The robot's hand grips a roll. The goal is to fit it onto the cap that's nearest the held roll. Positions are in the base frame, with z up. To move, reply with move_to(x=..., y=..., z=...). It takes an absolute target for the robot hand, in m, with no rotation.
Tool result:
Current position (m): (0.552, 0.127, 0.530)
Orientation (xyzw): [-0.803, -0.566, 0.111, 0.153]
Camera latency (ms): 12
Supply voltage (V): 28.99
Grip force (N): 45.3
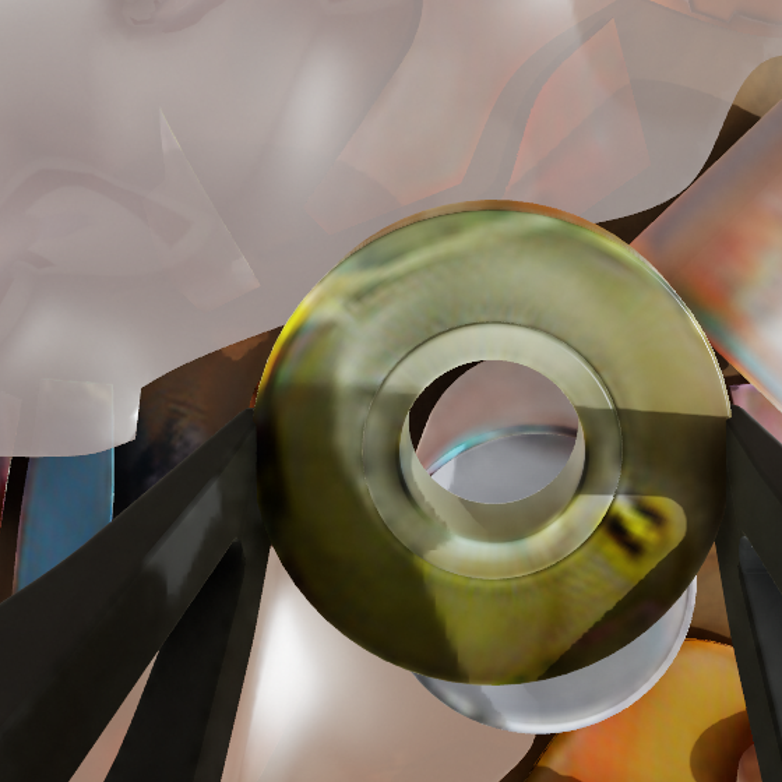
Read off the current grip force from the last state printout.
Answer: 45.3 N
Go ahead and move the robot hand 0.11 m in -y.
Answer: move_to(x=0.552, y=0.017, z=0.530)
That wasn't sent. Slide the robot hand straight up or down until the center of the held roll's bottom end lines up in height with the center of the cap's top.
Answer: move_to(x=0.552, y=0.127, z=0.526)
